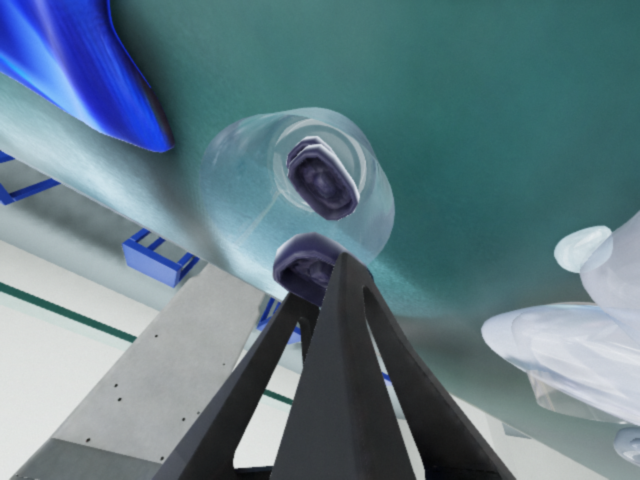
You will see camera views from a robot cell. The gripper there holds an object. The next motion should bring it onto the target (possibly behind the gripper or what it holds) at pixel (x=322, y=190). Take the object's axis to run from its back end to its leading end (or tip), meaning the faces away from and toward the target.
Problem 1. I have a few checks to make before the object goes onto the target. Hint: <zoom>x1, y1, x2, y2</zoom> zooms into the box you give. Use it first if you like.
<zoom>230, 120, 440, 330</zoom>
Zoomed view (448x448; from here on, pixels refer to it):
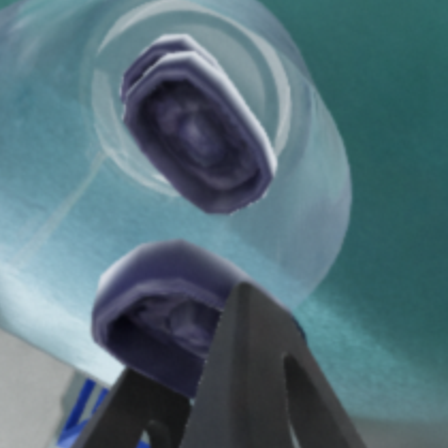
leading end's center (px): (205, 309)
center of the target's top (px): (197, 151)
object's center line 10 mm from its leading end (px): (205, 346)
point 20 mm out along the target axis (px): (179, 188)
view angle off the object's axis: 51.4 degrees
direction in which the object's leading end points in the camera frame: [0.03, -0.69, 0.72]
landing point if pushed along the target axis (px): (237, 194)

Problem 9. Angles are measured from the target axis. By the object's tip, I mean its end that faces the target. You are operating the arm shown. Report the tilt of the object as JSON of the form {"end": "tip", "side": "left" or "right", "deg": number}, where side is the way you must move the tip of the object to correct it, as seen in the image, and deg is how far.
{"end": "tip", "side": "right", "deg": 11.5}

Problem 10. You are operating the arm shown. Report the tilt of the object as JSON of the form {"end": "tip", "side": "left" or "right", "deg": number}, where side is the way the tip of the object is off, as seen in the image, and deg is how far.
{"end": "tip", "side": "left", "deg": 11.5}

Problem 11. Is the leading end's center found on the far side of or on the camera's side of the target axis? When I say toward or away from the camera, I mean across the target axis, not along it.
far side

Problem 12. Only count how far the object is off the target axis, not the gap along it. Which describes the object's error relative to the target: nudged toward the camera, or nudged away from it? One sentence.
It's nudged away from the camera.
